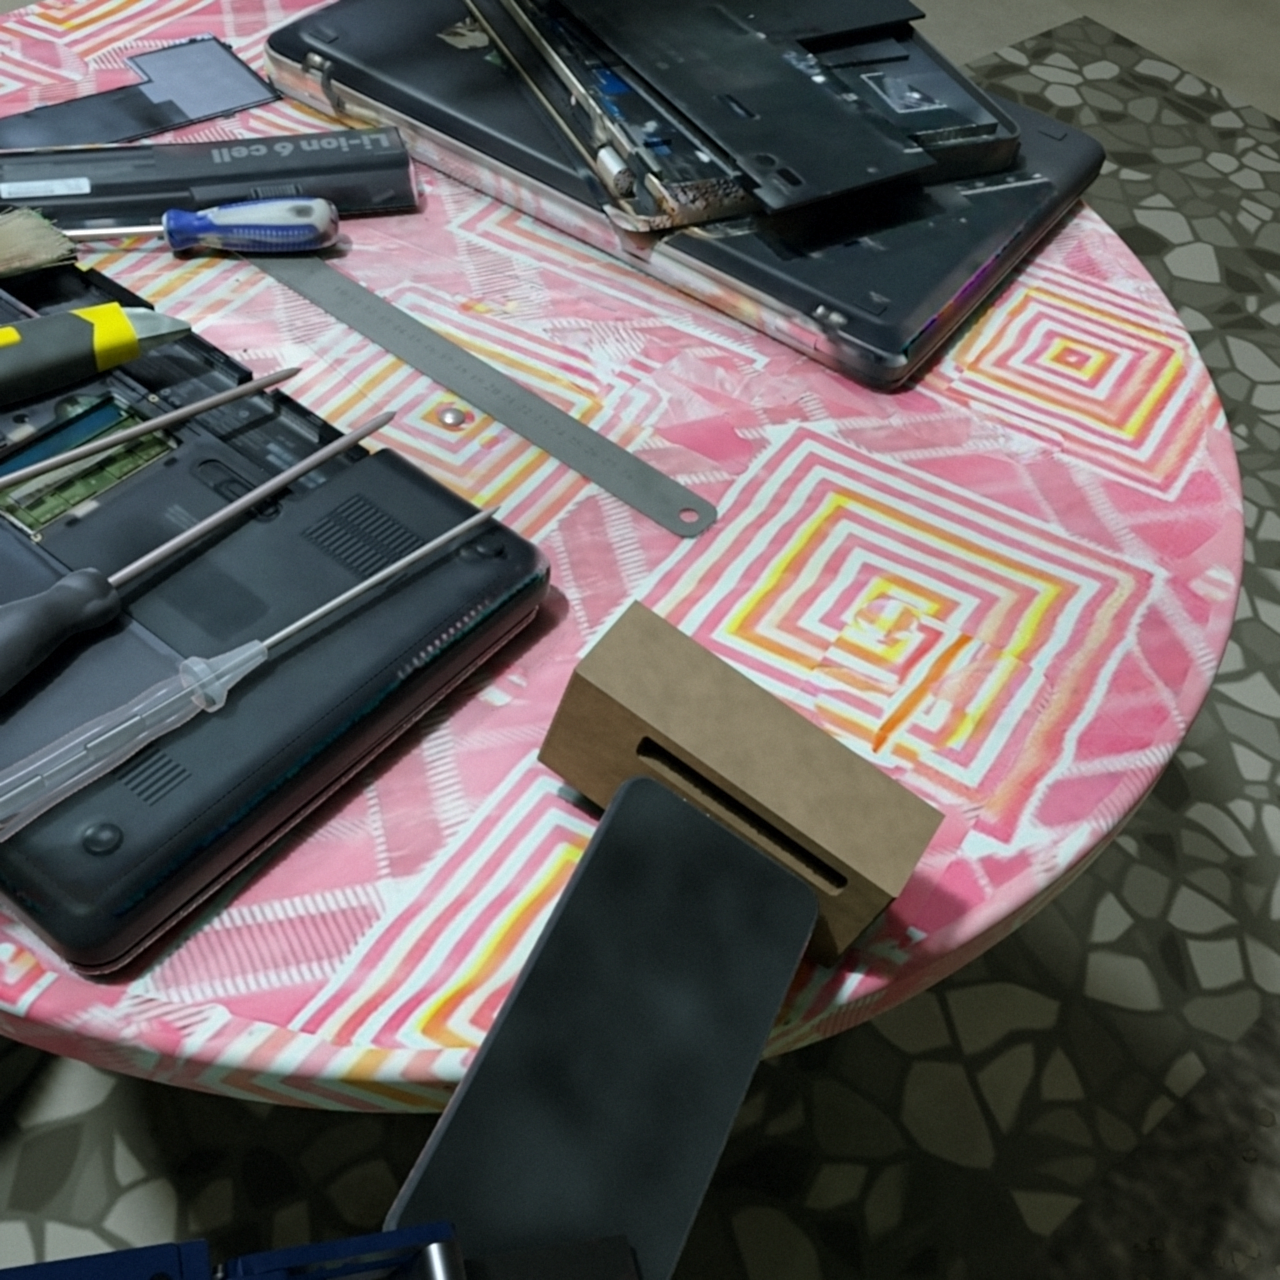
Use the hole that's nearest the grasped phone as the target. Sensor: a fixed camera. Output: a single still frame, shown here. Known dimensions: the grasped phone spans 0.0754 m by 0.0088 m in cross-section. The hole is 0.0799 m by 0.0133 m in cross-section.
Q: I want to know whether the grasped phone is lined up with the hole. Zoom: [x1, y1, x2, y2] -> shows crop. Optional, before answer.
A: [240, 540, 980, 1280]
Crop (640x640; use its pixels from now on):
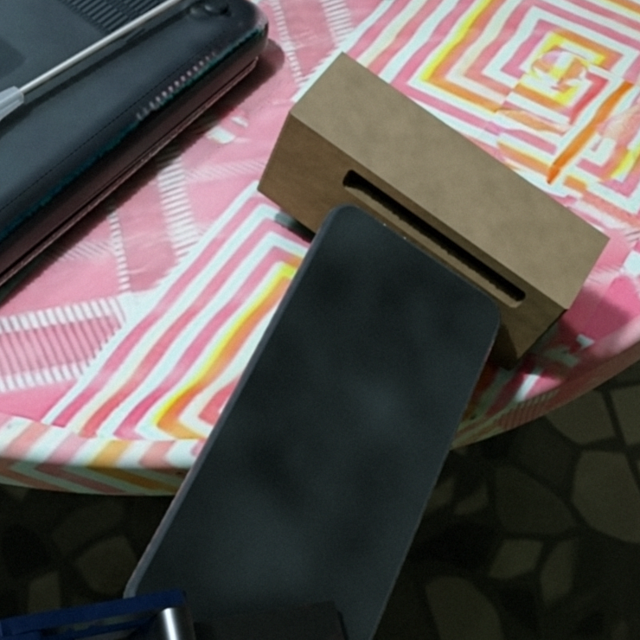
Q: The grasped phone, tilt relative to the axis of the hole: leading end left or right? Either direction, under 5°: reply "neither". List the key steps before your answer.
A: Leading end at (421, 254)
50 mm back along its center line: (368, 365)
If it were straight, that would be at (350, 353)
The difference has a component of 22.2 px right
At about 2.95 px/mm, that's 22.2 / 2.95 = 7.5 mm
Its rear end leans asin(7.5 / 50) = 9° that way, so its leading end points left
=> left
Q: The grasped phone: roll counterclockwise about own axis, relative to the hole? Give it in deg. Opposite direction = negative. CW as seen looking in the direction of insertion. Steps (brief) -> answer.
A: Across its leading end, its midline runs from (346, 203) to (494, 304)
Matched to the hole, that would run from (340, 210) to (502, 297)
So it's rolled about 11° clockwise
=> -11
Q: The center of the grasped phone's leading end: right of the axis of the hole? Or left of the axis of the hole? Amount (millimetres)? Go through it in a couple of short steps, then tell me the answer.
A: Leading end at (421, 254), hole at (432, 238)
Gap along the axis ≈ 8.3 mm
Pushed straight in, it lands at (432, 238)
Its miss has a component of 0.1 px right
Scale that way ≈ 2.73 px/mm
Offset = 0.1 / 2.73 = 0.0 mm
=> 0.0 mm
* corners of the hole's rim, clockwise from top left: (349, 167), (528, 294), (515, 310), (340, 185)
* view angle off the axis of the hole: 56°
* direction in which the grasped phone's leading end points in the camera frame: [0.40, -0.68, 0.61]
